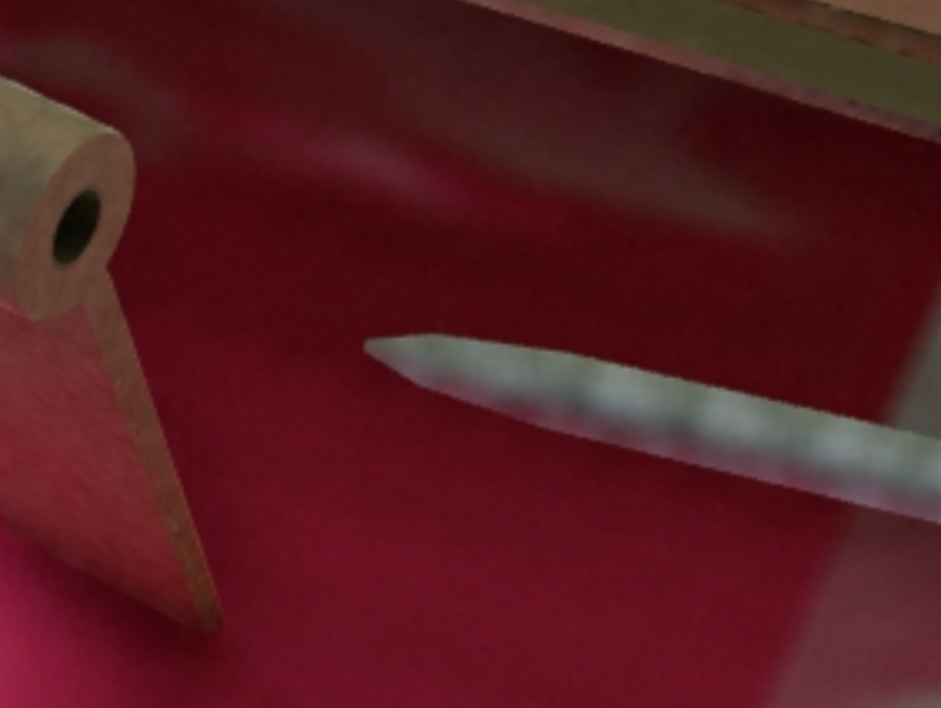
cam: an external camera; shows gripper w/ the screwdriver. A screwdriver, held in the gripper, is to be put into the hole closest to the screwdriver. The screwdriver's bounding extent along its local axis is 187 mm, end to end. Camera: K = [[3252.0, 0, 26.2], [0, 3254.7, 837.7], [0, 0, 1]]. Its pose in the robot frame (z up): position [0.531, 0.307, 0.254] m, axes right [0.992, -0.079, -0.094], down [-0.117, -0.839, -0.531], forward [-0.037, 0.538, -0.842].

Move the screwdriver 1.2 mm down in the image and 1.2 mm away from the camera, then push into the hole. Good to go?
Not yet. Tilt the screwdriver's rear end 11° down in the image, pivoting on its leading end. Then make that move, and slide it straight in.
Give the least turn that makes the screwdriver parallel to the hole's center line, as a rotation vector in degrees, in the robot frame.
[4, 4, -10]
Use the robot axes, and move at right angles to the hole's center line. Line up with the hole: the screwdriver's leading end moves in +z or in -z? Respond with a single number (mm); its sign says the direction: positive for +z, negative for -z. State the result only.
-1.7
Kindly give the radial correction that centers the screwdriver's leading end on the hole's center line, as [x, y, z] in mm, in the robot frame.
[-0.2, -0.2, -1.7]
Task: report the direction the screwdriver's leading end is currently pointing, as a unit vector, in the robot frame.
[-0.85, 0.51, -0.10]
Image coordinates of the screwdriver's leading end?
(367, 345)
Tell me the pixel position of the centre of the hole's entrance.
(76, 227)
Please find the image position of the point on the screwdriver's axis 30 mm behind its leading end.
(857, 461)
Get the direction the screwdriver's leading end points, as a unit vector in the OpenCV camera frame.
[-0.88, -0.28, 0.39]
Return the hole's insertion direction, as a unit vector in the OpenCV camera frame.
[-0.80, -0.46, 0.38]
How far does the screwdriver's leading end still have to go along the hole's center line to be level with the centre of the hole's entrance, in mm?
21.5 mm
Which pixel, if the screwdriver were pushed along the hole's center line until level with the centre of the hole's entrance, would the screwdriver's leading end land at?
(77, 206)
